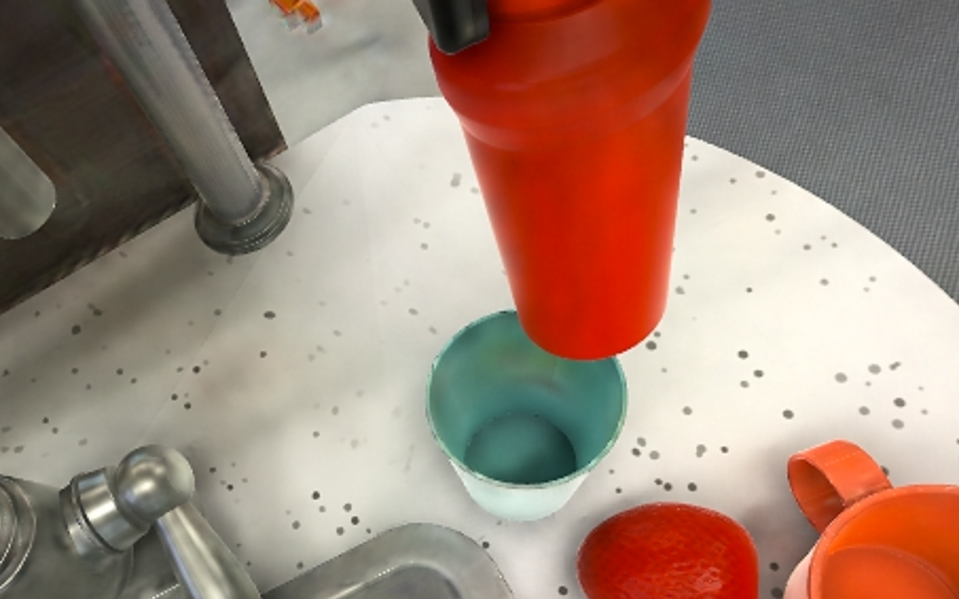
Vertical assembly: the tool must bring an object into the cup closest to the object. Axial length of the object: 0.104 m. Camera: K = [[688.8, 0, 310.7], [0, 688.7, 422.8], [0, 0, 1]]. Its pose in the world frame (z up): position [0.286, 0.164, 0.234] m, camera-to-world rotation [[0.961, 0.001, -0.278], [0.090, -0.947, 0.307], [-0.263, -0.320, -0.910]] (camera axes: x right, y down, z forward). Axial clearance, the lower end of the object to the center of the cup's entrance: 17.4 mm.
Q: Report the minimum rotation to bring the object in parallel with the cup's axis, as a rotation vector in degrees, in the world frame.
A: [8, 8, 0]

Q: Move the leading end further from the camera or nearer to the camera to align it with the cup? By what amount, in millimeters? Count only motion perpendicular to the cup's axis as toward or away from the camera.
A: Nearer, 16.8 mm

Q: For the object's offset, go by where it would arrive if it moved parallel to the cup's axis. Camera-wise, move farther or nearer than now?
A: Nearer

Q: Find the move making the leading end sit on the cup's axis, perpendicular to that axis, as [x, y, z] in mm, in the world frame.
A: [-14.4, -14.9, 0.0]

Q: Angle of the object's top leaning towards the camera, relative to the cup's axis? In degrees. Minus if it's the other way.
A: -6

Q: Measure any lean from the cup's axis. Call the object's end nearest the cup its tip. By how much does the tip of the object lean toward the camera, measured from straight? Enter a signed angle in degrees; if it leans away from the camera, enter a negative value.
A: 6°

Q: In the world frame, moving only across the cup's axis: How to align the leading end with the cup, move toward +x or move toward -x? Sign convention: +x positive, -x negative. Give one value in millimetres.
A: -14.4

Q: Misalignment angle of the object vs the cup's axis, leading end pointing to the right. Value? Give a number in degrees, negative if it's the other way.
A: 9

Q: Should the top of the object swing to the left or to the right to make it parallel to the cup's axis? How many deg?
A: Right, 9 degrees
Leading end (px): [590, 304]
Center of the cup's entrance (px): [522, 394]
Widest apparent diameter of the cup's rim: 192 px
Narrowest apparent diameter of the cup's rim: 171 px
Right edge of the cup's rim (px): [622, 405]
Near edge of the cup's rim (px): [509, 483]
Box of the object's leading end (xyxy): [519, 249, 667, 363]
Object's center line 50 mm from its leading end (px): [572, 131]
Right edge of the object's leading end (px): [667, 303]
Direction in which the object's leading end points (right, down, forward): [0.39, 0.44, 0.81]
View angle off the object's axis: 35 degrees
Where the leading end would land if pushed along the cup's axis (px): [582, 337]
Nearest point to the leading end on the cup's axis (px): [523, 366]
